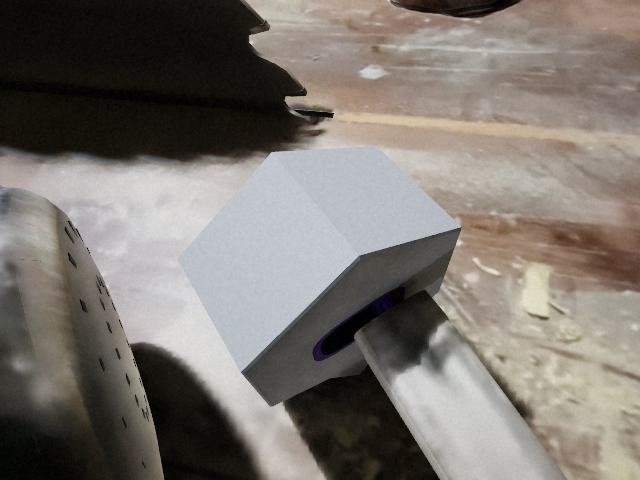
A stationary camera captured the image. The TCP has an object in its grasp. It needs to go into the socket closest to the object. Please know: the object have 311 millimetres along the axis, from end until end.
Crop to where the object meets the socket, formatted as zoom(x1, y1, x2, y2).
zoom(220, 200, 500, 480)
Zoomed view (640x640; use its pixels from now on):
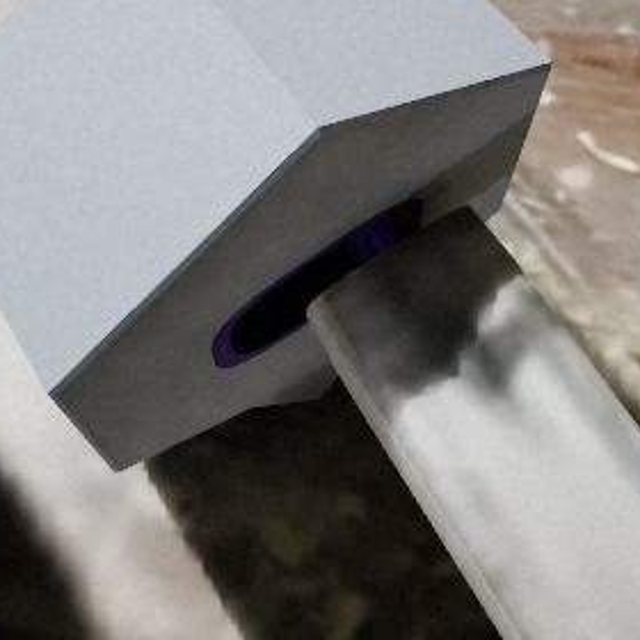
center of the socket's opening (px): (321, 284)
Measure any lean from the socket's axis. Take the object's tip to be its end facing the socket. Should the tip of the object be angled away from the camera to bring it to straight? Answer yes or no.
yes
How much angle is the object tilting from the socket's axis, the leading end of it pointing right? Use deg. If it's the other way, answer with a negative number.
4
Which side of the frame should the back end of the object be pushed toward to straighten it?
Right
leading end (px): (384, 256)
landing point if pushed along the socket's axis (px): (373, 243)
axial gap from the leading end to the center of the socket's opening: 2.3 mm
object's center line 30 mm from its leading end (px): (529, 466)
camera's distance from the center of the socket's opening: 13.4 cm
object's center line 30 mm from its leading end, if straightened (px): (546, 455)
